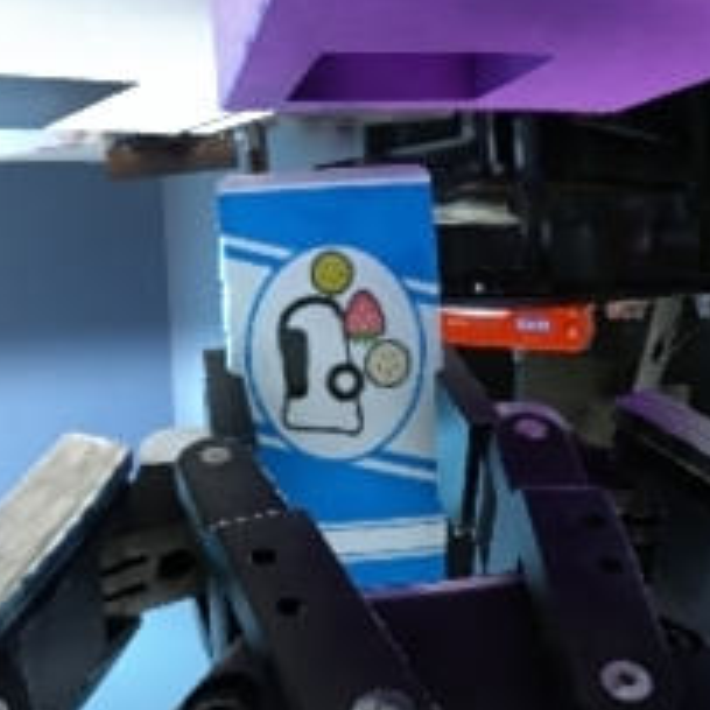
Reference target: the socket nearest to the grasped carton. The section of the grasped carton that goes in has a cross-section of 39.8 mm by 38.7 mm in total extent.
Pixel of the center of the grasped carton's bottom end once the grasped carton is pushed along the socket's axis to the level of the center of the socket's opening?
[309, 96]
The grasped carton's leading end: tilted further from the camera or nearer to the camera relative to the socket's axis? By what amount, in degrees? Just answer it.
1° nearer
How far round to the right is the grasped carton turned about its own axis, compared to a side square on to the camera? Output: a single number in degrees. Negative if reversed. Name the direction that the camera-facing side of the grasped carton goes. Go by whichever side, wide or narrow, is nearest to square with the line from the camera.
5
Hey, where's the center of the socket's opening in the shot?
[411, 79]
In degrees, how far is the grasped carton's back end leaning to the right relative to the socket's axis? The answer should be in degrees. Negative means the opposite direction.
1
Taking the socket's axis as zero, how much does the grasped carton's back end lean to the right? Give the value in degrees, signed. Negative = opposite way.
1
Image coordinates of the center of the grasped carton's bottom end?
[315, 179]
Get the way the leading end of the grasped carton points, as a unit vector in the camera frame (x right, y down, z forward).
[-0.08, -1.00, -0.06]
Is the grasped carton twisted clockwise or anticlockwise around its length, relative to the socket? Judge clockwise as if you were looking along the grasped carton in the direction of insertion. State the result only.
Anticlockwise
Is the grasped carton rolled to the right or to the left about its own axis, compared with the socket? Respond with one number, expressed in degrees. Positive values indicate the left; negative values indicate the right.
6
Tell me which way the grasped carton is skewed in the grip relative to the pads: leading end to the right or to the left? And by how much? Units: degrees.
1° left
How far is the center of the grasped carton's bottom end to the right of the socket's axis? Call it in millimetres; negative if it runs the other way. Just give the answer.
-20
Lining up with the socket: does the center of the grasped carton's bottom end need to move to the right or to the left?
Right
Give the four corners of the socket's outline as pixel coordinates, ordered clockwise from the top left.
[322, 50], [563, 54], [475, 101], [282, 103]
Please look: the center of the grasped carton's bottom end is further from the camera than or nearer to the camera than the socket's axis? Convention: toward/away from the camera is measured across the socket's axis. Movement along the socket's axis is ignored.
Further
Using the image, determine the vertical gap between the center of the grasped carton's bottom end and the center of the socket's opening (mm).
17
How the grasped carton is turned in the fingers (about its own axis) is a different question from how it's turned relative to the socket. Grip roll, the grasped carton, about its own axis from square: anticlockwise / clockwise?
Anticlockwise
